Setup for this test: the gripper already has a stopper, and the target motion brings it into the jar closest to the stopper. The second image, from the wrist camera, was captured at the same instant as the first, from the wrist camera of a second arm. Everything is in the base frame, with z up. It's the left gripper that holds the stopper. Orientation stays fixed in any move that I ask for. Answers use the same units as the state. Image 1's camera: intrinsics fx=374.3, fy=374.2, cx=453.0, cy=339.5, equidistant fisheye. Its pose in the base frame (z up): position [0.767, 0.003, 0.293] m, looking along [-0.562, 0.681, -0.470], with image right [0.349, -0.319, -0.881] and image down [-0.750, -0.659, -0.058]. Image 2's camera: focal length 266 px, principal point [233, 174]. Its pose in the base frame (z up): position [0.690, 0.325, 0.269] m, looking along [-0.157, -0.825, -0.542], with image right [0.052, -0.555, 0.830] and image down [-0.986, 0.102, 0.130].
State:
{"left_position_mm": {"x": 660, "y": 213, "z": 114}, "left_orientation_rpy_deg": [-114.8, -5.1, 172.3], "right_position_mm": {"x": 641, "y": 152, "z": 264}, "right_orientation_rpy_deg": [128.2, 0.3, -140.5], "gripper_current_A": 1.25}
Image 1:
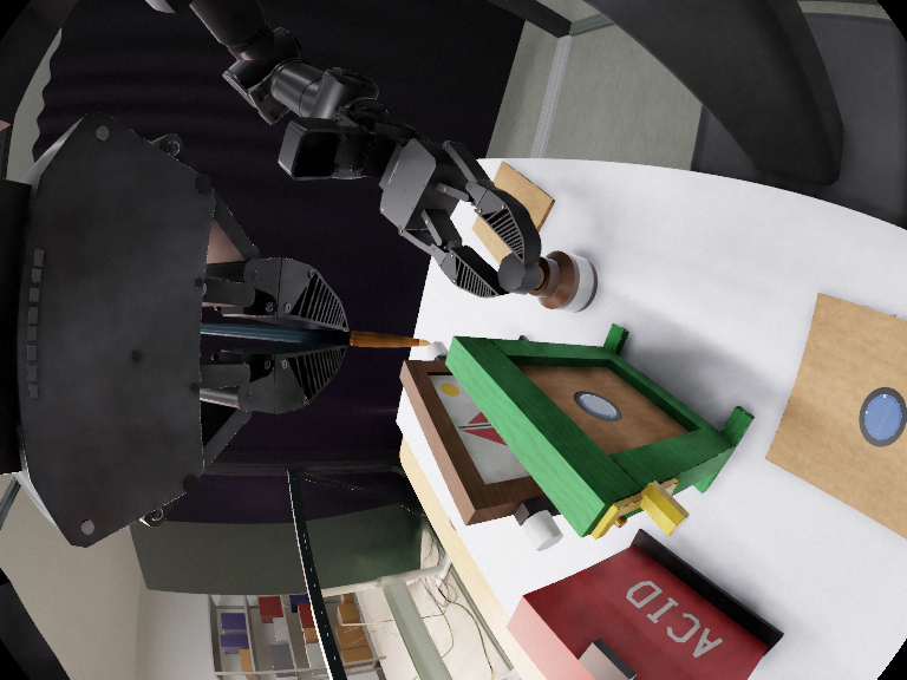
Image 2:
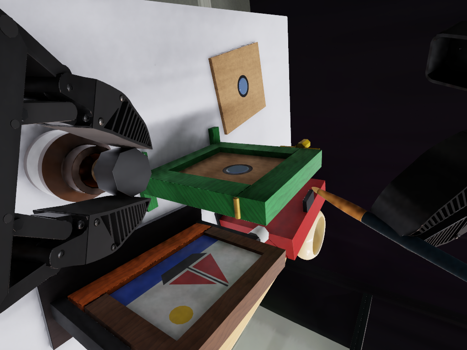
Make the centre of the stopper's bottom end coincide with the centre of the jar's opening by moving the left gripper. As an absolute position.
{"x": 660, "y": 216, "z": 111}
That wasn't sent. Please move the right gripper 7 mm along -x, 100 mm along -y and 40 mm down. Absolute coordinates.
{"x": 634, "y": 52, "z": 224}
